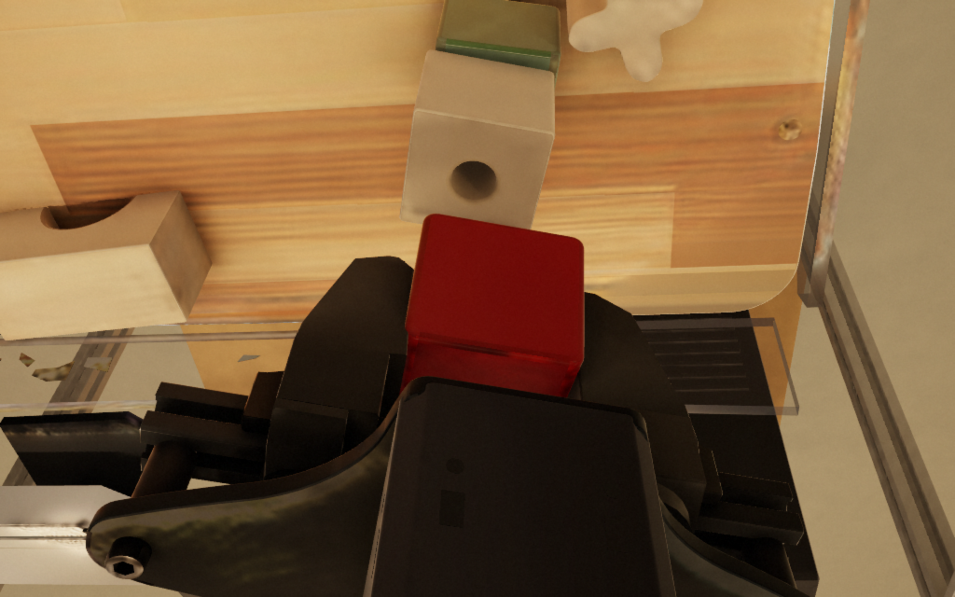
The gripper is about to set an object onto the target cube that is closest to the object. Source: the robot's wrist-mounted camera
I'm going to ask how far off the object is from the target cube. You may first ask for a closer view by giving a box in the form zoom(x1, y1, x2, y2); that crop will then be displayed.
zoom(310, 0, 790, 480)
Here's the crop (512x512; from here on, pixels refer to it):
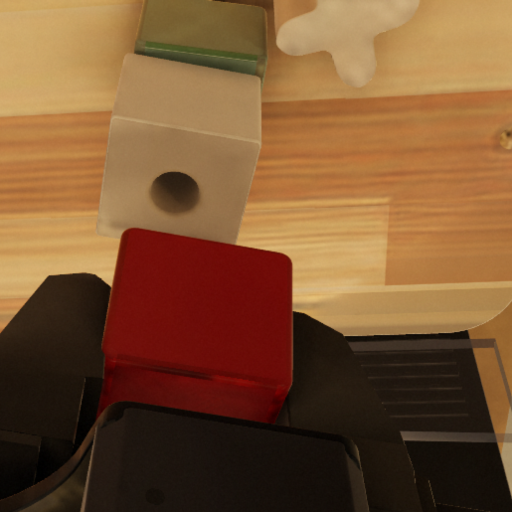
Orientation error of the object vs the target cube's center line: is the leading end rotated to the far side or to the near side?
Near side
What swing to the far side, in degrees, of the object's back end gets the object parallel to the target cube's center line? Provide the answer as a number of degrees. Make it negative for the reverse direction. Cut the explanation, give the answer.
-9
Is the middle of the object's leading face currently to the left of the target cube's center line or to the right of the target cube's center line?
Right
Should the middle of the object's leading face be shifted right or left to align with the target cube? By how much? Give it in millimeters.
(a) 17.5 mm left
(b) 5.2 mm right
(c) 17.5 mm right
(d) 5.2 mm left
d
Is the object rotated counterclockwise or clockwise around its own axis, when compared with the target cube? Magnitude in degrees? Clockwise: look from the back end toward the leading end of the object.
1 deg clockwise
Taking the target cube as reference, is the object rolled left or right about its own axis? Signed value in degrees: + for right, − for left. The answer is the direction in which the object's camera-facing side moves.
+1
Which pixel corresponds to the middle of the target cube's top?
(175, 191)
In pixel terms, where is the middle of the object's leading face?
(193, 295)
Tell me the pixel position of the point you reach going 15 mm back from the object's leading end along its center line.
(187, 360)
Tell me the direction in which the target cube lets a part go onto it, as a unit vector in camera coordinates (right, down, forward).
[0.05, -0.64, 0.76]
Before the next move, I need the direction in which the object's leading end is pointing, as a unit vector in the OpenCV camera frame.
[0.07, -0.75, 0.66]
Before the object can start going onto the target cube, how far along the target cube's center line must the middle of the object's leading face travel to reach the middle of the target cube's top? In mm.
33.6 mm
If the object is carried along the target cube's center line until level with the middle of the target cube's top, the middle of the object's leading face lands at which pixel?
(200, 193)
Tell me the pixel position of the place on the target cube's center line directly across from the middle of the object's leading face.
(164, 293)
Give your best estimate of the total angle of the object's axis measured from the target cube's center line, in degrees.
9
